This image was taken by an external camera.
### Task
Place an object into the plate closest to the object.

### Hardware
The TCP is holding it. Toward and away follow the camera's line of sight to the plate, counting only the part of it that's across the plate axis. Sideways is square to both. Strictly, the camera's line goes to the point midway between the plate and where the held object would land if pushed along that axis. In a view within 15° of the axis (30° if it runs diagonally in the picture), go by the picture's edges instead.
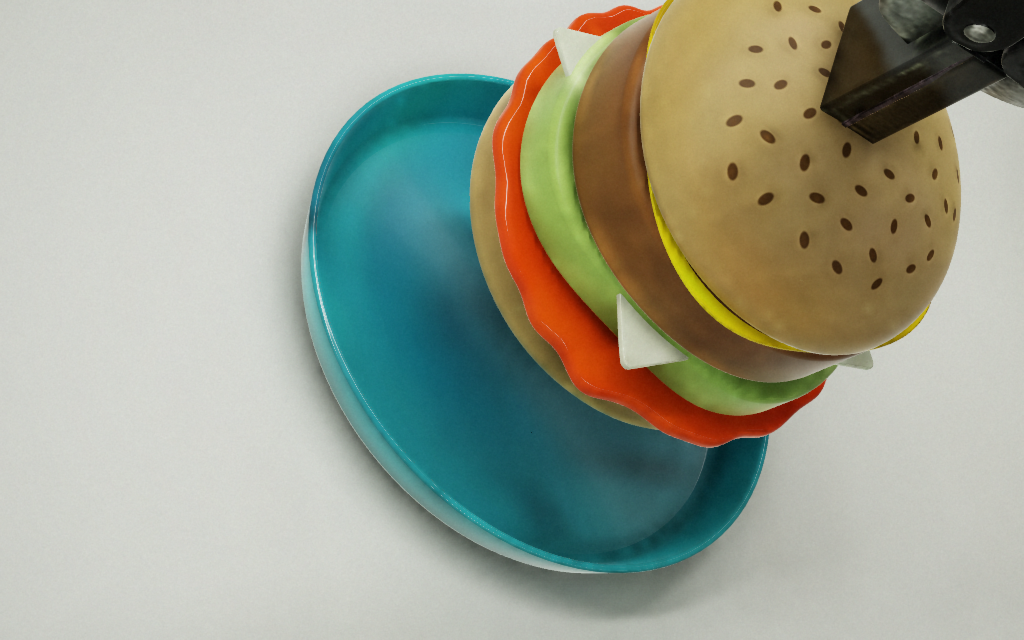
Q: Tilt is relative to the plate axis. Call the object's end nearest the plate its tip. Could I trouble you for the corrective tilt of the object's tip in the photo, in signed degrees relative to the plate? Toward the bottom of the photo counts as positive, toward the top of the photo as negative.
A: +8.9°
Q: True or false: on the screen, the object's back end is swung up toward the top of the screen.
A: False
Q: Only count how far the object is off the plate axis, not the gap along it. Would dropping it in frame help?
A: Yes
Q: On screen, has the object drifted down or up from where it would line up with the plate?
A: Up
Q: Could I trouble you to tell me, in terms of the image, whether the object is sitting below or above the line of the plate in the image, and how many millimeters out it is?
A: Above, 1.9 mm
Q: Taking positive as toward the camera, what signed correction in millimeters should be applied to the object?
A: +10.7 mm
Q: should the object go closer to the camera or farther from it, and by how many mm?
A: closer to the camera, 10.7 mm
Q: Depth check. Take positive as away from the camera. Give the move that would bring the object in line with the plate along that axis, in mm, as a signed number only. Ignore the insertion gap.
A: -10.7
